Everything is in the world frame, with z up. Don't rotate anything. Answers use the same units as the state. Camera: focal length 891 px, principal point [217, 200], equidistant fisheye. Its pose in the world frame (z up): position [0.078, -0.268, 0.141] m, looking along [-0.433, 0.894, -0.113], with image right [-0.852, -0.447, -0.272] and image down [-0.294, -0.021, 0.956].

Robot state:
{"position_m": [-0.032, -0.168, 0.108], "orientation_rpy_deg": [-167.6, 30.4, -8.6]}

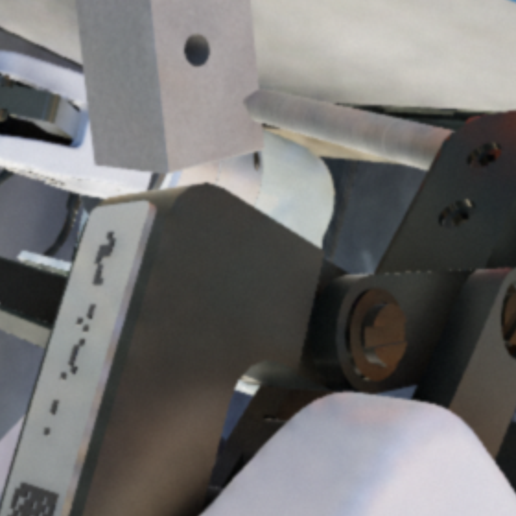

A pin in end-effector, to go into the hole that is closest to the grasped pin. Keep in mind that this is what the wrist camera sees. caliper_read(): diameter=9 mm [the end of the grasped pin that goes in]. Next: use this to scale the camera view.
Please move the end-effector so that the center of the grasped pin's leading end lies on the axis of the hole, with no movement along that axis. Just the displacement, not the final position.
[0.005, -0.002, -0.014]
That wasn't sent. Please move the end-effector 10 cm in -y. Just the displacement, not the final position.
[0.000, -0.100, 0.000]
